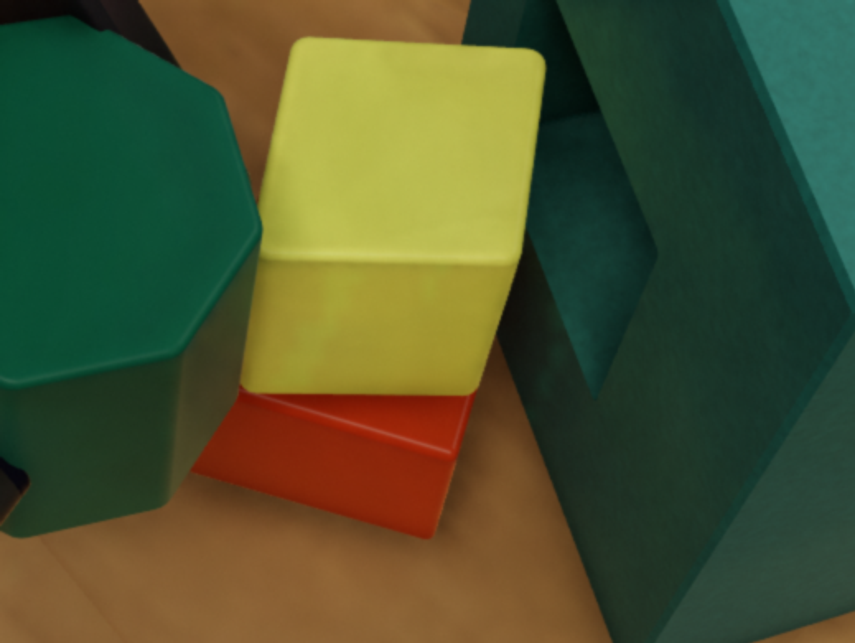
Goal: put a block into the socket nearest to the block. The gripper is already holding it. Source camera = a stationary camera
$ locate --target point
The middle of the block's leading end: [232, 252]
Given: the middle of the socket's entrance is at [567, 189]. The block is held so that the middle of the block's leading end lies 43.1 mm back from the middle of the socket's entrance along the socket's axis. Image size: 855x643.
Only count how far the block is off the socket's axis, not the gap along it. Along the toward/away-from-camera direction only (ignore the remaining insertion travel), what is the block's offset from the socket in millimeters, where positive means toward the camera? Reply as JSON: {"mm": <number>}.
{"mm": 20.8}

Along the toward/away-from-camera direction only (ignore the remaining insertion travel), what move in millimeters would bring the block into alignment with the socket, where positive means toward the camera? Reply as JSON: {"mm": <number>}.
{"mm": -20.8}

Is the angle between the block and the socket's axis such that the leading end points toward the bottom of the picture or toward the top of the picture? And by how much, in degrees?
2.8° down

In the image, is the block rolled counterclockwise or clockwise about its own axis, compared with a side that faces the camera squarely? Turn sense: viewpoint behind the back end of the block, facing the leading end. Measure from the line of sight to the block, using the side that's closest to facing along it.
Counterclockwise

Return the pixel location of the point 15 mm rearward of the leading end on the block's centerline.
[84, 280]

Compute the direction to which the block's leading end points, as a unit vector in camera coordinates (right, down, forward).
[0.92, -0.21, 0.32]

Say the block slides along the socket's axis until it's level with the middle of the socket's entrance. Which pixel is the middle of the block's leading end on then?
[621, 161]
